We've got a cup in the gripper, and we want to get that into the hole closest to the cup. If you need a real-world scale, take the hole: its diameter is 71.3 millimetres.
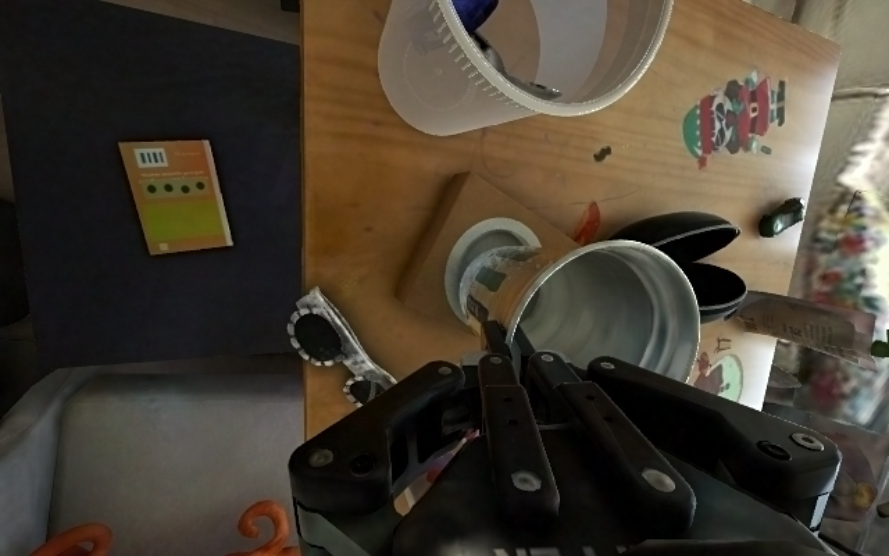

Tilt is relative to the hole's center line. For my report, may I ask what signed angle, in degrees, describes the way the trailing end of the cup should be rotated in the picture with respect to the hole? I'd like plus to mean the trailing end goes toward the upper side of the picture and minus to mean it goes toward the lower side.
+3°
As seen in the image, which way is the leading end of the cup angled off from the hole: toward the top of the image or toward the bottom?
top
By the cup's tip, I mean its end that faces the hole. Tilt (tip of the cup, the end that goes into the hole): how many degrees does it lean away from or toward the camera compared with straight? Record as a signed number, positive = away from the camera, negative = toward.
8°
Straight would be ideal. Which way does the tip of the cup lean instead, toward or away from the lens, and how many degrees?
Away from the lens, 8°
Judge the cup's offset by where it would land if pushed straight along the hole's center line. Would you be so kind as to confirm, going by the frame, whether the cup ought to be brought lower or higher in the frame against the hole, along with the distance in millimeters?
Higher, 9.6 mm
